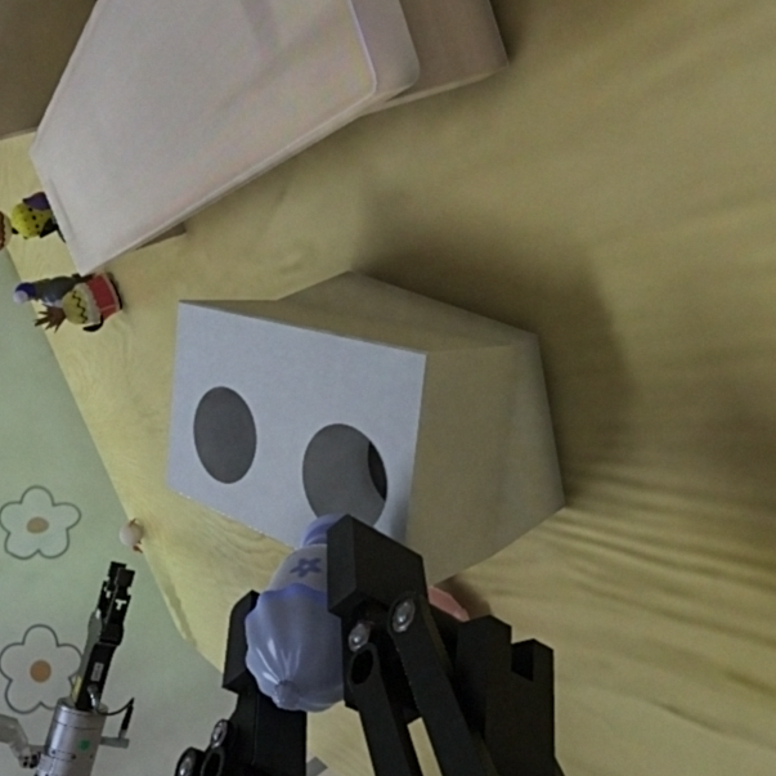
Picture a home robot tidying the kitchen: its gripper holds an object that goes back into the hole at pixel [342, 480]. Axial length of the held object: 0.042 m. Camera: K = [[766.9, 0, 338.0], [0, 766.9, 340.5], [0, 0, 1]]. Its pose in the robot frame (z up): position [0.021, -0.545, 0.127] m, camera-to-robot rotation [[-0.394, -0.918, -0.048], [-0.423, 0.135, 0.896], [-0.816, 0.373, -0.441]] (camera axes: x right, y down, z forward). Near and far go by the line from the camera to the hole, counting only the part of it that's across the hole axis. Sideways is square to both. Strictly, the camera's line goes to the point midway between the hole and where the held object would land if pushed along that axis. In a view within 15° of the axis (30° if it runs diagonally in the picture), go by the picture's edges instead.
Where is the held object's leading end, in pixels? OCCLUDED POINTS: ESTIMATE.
[346, 552]
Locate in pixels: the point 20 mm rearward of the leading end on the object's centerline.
[319, 614]
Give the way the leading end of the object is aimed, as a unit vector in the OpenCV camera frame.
[0.26, -0.35, 0.90]
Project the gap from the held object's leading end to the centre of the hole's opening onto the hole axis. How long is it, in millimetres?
12 mm
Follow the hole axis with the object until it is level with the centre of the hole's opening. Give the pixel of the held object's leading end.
[380, 539]
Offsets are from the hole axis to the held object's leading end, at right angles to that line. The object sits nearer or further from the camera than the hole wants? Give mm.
Nearer, 6 mm.
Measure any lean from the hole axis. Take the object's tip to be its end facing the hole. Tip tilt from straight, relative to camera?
17.1° away from the camera.
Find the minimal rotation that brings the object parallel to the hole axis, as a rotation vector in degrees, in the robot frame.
[-18, 21, 14]
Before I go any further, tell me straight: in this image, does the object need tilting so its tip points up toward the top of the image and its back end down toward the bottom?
No
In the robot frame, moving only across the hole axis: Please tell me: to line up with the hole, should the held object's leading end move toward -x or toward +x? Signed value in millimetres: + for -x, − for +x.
-14
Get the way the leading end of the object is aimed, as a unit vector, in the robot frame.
[0.17, 0.65, -0.74]
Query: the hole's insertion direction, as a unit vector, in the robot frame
[-0.26, 0.38, -0.89]
